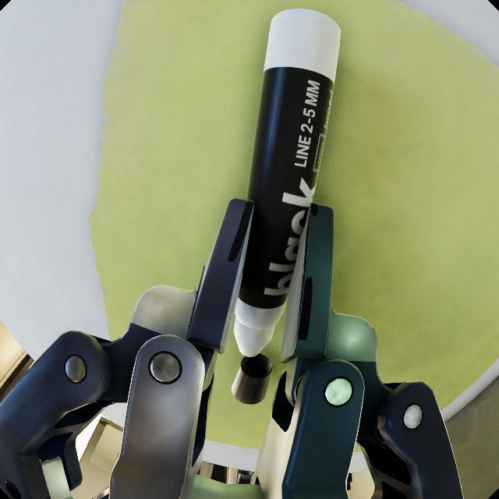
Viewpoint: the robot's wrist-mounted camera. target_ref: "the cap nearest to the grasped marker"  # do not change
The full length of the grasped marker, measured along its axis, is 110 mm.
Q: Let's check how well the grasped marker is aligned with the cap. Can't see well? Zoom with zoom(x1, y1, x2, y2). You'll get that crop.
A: zoom(130, 190, 350, 410)
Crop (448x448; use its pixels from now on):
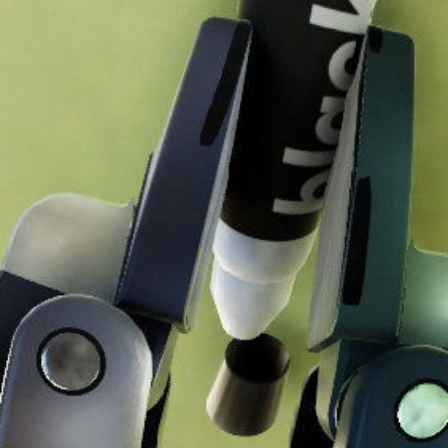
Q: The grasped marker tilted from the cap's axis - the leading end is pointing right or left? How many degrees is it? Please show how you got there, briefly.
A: Leading end at (242, 324)
50 mm back along its center line: (292, 80)
If it were straight, that would be at (298, 84)
The difference has a component of 6.7 px left
At about 7.24 px/mm, that's 6.7 / 7.24 = 0.9 mm
Its rear end leans asin(0.9 / 50) = 1° that way, so its leading end points right
Answer: 1 degree right
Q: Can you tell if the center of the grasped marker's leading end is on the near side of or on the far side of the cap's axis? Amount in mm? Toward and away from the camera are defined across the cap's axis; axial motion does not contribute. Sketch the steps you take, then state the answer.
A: Leading end at (242, 324), cap at (258, 357)
Gap along the axis ≈ 17.8 mm
Pushed straight in, it lands at (230, 373)
Its miss has a component of 22.4 px to the near side
Scale that way ≈ 3.52 px/mm
Offset = 22.4 / 3.52 = 6.4 mm
Answer: 6.4 mm to the near side
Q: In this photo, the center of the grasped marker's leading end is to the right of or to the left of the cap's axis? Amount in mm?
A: 4.9 mm left
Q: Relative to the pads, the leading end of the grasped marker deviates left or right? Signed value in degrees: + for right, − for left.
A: 1
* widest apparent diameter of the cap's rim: 64 px
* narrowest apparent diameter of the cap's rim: 50 px
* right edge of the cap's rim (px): (289, 364)
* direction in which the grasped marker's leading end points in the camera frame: [-0.14, 0.90, 0.42]
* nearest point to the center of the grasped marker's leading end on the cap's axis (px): (273, 307)
